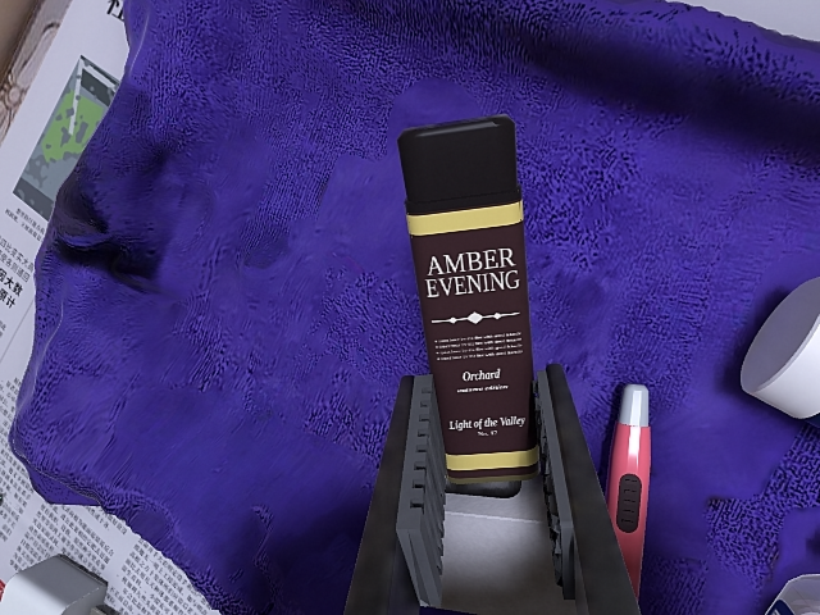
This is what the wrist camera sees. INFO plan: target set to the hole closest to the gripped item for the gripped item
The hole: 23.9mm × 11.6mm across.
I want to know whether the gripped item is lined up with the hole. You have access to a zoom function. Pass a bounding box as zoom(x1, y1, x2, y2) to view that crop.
zoom(220, 70, 660, 510)
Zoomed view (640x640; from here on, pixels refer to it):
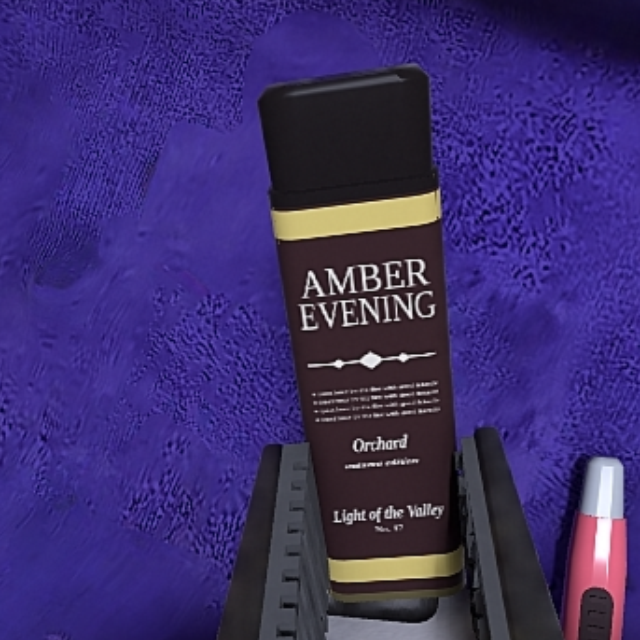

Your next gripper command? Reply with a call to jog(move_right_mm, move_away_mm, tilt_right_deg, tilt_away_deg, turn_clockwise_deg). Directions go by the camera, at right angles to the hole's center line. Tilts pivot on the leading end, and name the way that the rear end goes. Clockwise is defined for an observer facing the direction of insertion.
jog(-4.9, 0.0, 1, -7, 10)

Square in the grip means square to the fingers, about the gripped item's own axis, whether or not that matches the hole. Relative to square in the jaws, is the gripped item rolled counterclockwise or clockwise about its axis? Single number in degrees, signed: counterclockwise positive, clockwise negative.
2.3

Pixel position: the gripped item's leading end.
(395, 580)

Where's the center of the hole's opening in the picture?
(367, 591)

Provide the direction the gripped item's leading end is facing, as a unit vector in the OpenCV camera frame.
[0.14, 0.91, 0.38]

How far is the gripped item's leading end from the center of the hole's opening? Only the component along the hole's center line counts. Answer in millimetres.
2 mm

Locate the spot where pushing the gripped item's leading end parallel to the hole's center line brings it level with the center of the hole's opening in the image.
(396, 589)
